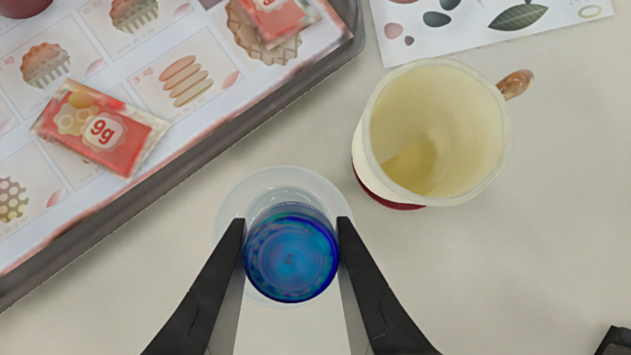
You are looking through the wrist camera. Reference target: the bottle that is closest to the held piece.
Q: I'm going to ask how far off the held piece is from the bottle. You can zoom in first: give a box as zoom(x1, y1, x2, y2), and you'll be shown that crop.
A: zoom(190, 140, 360, 310)
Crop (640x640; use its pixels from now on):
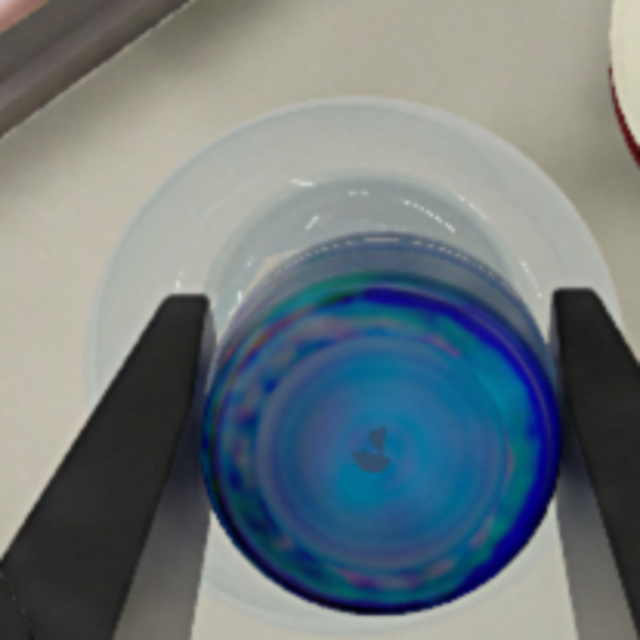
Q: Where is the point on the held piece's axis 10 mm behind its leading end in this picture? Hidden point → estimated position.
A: (382, 431)
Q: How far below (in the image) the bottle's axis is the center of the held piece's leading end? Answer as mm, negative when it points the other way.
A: +2.0
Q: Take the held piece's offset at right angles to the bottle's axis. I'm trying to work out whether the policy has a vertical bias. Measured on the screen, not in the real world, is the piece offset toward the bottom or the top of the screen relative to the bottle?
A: Bottom
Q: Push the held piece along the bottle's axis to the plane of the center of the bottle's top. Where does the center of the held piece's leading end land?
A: (383, 388)
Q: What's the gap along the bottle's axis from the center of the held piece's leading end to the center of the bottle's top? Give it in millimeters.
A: Unclear from nearly end-on: probably 0 to 10 mm. A look from the side would settle it.
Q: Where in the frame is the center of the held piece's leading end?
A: (383, 392)
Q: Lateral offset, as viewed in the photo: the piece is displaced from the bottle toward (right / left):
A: Right
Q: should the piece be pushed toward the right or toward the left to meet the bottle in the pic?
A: toward the left
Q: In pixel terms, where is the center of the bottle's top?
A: (348, 368)
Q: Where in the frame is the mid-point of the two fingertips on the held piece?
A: (361, 324)
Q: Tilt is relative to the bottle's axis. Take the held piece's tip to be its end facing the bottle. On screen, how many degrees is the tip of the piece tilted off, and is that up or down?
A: 16.4°, up
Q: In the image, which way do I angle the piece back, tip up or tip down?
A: Tip down
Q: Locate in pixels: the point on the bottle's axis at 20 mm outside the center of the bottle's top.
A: (343, 379)
